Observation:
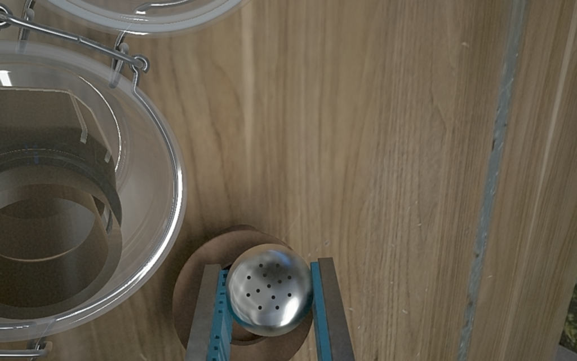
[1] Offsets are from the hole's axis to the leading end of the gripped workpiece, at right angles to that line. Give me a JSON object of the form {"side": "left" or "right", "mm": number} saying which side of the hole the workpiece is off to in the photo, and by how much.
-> {"side": "right", "mm": 11.5}
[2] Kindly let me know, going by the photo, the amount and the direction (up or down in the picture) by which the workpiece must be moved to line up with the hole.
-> Down, 3.8 mm
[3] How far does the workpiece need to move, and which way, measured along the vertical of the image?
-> 3.8 mm toward the bottom
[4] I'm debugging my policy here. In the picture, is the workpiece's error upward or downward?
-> Upward
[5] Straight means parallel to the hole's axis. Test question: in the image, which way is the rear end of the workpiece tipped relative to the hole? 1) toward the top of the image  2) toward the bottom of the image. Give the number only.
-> 1
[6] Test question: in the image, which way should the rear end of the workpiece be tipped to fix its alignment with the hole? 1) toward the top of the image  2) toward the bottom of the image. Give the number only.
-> 2
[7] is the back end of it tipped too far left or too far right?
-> left
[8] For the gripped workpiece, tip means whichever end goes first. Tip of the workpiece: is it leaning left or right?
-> Right.
